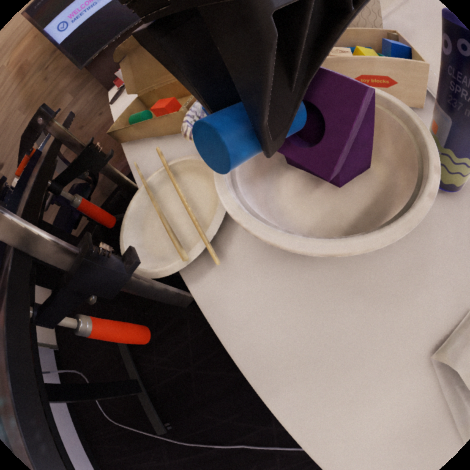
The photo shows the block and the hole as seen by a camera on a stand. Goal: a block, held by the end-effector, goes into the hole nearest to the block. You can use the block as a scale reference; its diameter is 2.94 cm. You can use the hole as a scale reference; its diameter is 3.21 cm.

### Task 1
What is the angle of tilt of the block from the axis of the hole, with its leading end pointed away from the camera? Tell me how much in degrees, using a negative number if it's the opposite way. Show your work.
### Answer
If it were straight, the block would be seen about 32° from end-on
It's seen about 42° from end-on
Its tail end leans 42 - 32 = 10° further from the camera, so its leading end points nearer to the camera
=> -10
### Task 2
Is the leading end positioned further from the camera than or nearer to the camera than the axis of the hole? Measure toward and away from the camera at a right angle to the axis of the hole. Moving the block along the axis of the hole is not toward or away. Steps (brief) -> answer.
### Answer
Leading end at (287, 110), hole at (301, 124)
Gap along the axis ≈ 5.0 mm
Pushed straight in, it lands at (291, 109)
Its miss has a component of 5.7 px further from the camera
Scale that way ≈ 1.35 px/mm
Offset = 5.7 / 1.35 = 4.2 mm
=> Further
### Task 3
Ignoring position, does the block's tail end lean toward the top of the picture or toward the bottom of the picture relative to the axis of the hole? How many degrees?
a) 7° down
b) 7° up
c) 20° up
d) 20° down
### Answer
a
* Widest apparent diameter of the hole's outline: 50 px
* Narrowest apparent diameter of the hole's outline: 43 px
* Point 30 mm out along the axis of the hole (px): (275, 132)
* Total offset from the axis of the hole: 11.4 mm
